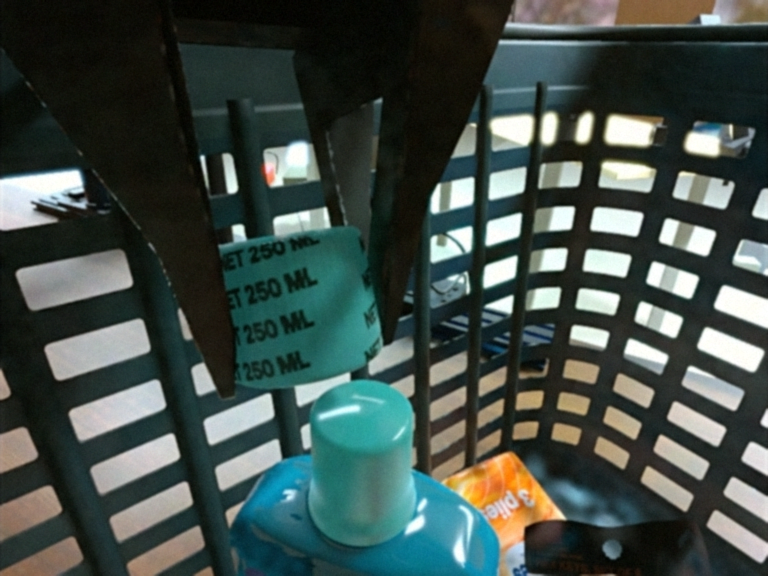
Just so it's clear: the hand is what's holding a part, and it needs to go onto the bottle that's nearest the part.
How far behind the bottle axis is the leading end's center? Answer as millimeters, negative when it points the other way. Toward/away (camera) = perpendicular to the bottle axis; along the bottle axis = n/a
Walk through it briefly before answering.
Leading end at [309, 362], bottle at [361, 410]
Gap along the axis ≈ 13.1 mm
Pushed straight on, it lands at [312, 407]
Its miss has a component of 6.0 px away from the viewer
Scale that way ≈ 2.94 px/mm
Offset = 6.0 / 2.94 = 2.0 mm
So: 2.0
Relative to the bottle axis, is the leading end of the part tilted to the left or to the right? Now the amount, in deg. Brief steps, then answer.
Leading end at [309, 362]
20 mm back along its center line: [293, 273]
If it were straight, that would be at [303, 281]
The difference has a component of 11.6 px to the left
At about 4.87 px/mm, that's 11.6 / 4.87 = 2.4 mm
Its upper end leans asin(2.4 / 20) = 7° that way, so its leading end points to the right
So: right, 7 deg
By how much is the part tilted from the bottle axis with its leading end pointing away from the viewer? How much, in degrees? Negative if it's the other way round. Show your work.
If it were straight, the part would be seen about 54° from end-on
It's seen about 73° from end-on
Its upper end leans 73 - 54 = 19° away from the viewer, so its leading end points toward the viewer
So: -19
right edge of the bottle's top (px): [412, 406]
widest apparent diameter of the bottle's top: 104 px
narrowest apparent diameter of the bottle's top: 72 px
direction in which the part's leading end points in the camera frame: [0.14, 0.98, 0.17]
